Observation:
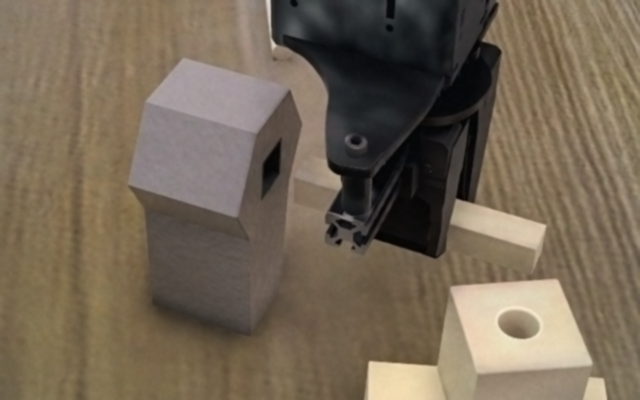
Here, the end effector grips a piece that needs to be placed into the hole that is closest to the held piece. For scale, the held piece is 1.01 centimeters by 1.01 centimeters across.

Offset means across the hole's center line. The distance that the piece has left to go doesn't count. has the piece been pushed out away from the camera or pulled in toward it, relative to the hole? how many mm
pushed out away from the camera, 3.0 mm
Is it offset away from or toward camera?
Away
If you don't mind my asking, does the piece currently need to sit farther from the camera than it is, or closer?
closer
